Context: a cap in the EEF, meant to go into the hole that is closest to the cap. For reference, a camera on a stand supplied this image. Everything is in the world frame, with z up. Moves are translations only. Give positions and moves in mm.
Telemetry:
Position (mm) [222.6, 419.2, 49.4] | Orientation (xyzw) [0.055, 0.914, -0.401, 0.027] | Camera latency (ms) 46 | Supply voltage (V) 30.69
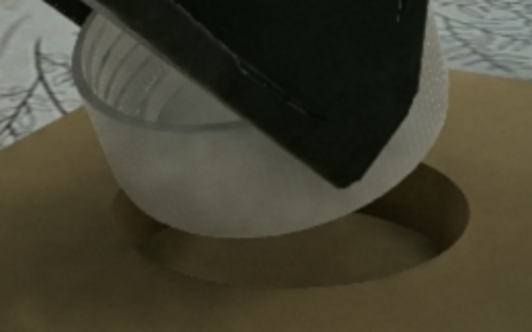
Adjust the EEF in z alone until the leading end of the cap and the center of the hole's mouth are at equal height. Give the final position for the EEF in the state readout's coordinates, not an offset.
[222.6, 419.2, 40.6]
